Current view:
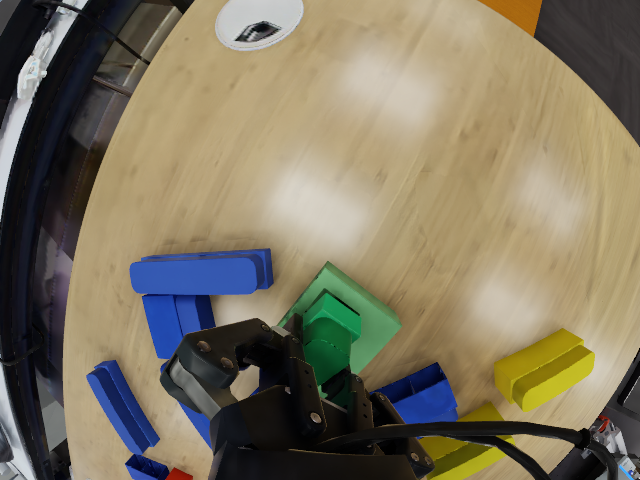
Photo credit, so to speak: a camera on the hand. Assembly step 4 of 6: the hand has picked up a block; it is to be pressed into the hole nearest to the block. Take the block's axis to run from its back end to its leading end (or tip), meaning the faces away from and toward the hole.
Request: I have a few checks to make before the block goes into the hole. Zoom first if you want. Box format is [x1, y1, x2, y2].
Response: [250, 230, 410, 390]
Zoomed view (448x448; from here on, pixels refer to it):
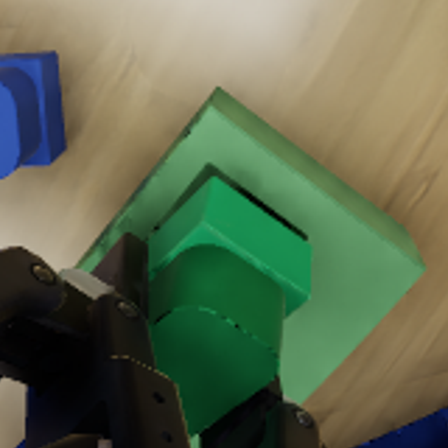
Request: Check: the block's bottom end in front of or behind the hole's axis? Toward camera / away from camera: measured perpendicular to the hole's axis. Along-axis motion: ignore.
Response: in front
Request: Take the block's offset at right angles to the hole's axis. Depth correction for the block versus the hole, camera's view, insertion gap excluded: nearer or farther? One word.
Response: farther
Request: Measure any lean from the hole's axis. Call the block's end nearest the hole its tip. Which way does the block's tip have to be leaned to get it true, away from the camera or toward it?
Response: Away
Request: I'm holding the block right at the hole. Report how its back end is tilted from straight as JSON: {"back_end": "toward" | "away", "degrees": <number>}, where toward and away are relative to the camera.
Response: {"back_end": "away", "degrees": 18}
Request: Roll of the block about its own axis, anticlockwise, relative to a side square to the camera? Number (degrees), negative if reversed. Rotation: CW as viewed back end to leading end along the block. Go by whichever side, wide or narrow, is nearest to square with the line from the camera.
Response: -27
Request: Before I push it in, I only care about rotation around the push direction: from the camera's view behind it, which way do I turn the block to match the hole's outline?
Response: Counterclockwise
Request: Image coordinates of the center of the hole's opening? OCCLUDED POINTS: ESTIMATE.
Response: (184, 288)
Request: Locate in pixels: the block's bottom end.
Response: (185, 284)
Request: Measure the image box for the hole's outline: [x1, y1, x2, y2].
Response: [67, 161, 309, 400]
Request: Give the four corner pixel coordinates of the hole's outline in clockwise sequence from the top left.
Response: (208, 161), (309, 236), (162, 400), (67, 332)
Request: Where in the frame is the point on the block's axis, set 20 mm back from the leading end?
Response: (171, 338)
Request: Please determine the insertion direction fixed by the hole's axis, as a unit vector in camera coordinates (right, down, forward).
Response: [0.09, -0.08, 0.99]
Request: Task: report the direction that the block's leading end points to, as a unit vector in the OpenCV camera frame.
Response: [0.15, -0.38, 0.92]
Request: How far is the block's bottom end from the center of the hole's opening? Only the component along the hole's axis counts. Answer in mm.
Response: 11.7 mm
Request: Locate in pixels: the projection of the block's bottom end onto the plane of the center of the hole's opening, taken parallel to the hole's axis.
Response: (189, 267)
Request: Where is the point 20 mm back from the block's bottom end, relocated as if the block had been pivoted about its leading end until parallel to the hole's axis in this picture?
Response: (176, 318)
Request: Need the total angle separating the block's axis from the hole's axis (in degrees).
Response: 18
